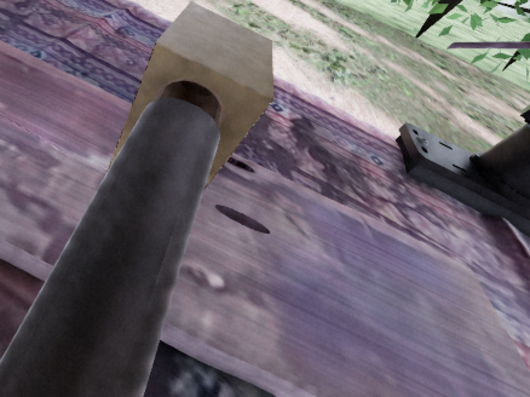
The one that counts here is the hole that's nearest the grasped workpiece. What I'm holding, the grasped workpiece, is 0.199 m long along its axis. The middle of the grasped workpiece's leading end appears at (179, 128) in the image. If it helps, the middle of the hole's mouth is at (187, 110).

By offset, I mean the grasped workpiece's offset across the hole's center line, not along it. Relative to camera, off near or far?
Near
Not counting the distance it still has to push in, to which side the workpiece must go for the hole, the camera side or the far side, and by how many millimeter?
To the far side, 11 mm.
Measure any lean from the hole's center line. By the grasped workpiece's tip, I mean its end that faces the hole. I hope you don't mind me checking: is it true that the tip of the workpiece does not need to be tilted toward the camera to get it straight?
Yes
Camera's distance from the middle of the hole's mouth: 11.0 cm
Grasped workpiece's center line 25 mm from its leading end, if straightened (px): (152, 195)
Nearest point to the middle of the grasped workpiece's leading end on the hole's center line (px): (170, 152)
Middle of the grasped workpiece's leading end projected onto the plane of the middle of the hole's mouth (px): (196, 87)
